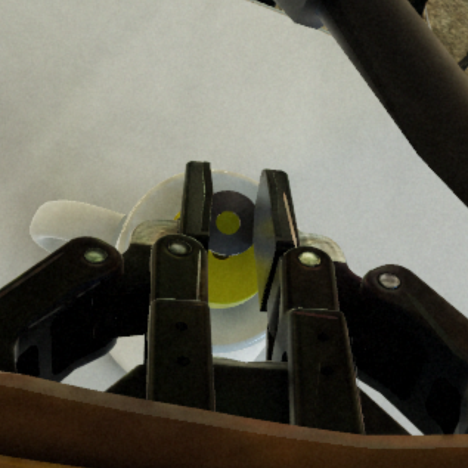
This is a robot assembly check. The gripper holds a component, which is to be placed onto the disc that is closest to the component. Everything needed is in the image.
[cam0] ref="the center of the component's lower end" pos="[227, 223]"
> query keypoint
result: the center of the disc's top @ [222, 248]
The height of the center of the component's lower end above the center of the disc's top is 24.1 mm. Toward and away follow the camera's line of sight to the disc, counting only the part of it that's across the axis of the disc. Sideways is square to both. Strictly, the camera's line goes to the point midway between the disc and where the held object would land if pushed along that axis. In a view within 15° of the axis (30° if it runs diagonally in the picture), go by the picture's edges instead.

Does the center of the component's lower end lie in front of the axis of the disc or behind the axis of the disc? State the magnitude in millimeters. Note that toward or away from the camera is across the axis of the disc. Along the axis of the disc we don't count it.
0.5 mm behind

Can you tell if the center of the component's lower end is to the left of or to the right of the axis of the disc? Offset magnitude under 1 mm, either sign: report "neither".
Left

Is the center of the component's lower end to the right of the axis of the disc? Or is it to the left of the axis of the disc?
Left

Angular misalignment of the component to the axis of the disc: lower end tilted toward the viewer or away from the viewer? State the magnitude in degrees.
4 degrees away
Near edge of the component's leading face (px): [210, 251]
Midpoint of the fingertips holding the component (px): [232, 192]
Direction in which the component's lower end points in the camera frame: [-0.12, 0.40, 0.91]
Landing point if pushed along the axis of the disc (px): [216, 242]
